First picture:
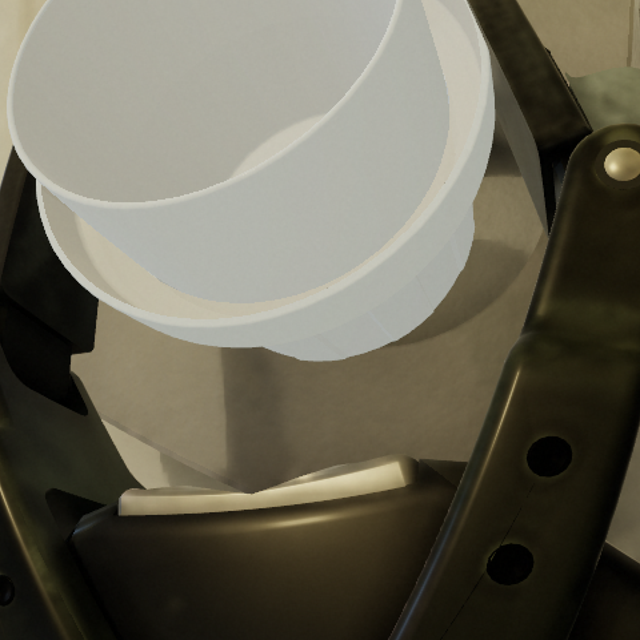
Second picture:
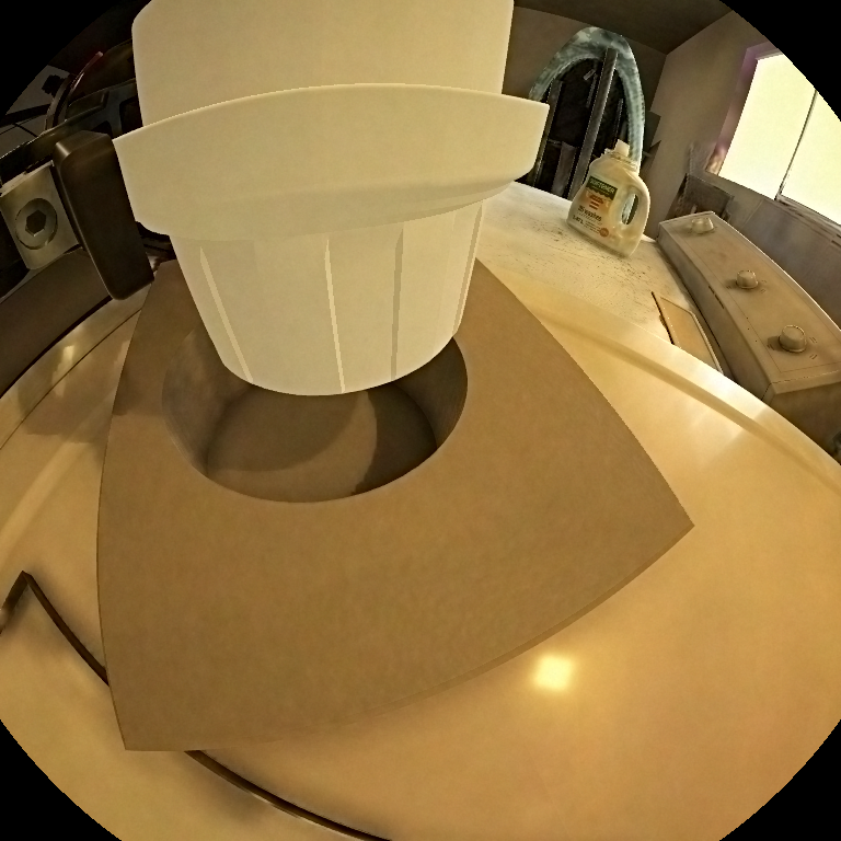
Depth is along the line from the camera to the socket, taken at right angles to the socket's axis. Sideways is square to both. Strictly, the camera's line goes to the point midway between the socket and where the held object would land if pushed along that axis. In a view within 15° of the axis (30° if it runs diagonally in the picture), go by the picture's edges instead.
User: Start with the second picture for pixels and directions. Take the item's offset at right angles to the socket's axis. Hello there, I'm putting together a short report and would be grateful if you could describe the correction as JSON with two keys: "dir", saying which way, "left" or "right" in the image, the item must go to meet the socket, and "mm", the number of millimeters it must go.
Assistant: {"dir": "left", "mm": 5.5}
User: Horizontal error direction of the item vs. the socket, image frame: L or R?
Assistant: R
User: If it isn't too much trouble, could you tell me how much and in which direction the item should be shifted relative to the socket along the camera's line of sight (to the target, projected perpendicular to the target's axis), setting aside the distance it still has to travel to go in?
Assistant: 12.4 mm toward the camera
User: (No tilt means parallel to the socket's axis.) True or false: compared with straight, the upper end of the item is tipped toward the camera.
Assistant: True
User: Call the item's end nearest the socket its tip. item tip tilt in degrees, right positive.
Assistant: 5
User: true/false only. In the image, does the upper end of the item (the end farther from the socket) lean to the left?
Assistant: true
